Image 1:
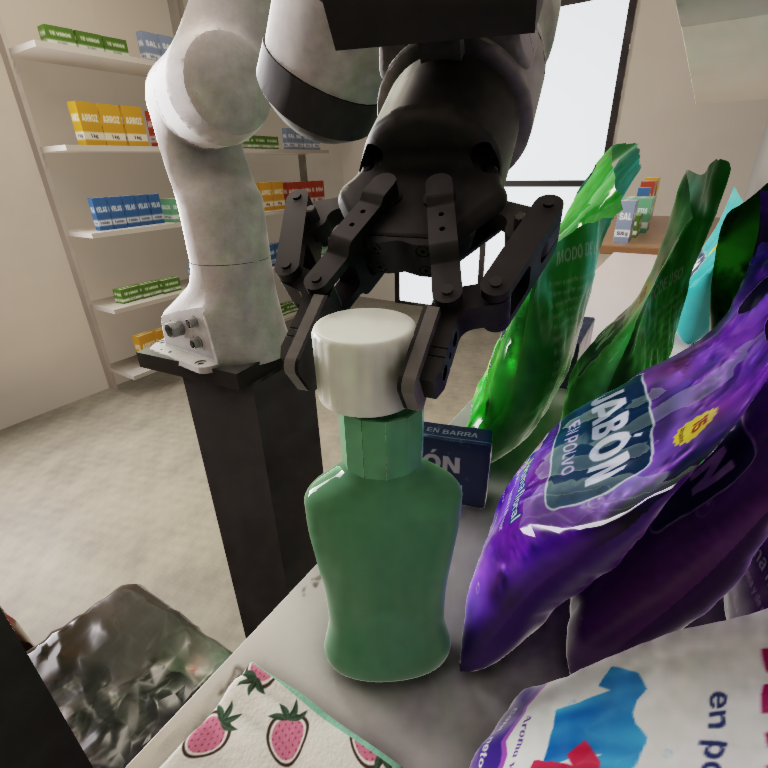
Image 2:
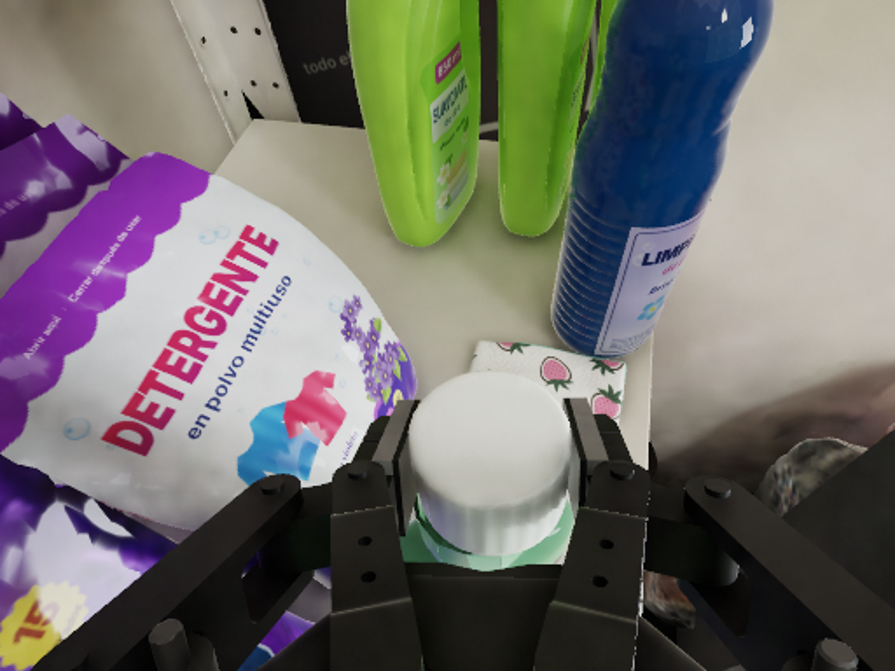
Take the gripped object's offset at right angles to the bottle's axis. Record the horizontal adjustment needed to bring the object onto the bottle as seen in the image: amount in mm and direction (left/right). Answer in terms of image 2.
6.1 mm left
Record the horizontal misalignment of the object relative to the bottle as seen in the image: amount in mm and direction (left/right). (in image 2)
6.1 mm right
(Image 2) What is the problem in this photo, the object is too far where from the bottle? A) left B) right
B
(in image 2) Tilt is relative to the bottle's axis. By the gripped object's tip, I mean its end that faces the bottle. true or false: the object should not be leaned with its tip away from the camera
false
